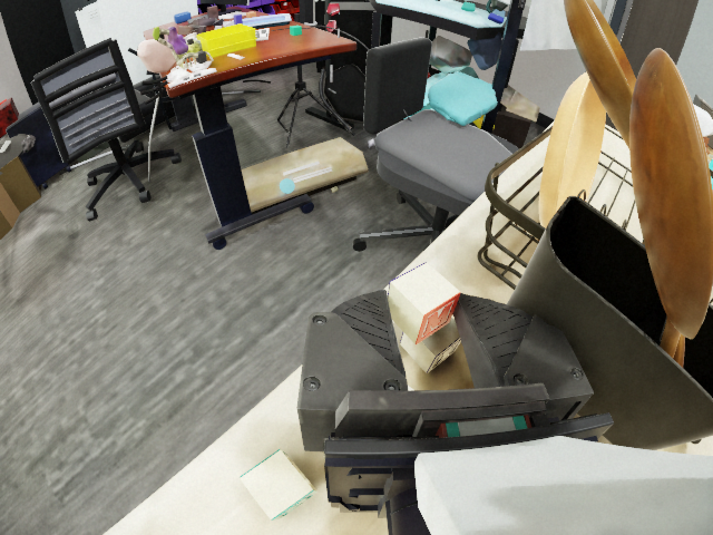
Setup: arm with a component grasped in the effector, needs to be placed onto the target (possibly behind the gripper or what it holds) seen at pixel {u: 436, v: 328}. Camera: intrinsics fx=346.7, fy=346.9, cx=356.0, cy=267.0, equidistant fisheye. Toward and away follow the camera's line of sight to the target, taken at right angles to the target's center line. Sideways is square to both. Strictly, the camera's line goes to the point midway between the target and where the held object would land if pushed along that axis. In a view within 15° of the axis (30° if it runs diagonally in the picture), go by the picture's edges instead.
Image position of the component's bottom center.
(417, 317)
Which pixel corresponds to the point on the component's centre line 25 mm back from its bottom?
(424, 291)
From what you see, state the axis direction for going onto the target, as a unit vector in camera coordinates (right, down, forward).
[-0.03, 0.62, 0.78]
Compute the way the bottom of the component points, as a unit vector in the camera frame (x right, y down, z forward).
[-0.03, 0.71, 0.71]
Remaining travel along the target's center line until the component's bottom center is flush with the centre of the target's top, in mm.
8.7 mm
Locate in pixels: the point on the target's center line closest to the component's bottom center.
(439, 321)
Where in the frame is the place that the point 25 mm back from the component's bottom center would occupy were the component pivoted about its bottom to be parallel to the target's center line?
(424, 295)
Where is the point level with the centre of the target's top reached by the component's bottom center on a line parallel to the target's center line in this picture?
(415, 324)
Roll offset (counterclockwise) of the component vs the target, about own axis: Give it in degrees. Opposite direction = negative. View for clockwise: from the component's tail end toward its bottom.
-2
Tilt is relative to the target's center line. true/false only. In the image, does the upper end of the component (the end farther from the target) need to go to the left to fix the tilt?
false
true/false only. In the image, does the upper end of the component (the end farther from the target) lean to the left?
true
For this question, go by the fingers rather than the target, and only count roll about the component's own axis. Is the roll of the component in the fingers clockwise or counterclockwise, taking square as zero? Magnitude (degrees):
Counterclockwise, 35°
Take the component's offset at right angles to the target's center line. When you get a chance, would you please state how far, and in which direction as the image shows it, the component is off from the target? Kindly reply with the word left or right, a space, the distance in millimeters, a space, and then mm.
left 14.1 mm
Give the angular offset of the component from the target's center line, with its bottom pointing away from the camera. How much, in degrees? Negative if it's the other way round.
-6
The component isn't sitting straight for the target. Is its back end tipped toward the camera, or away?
Away
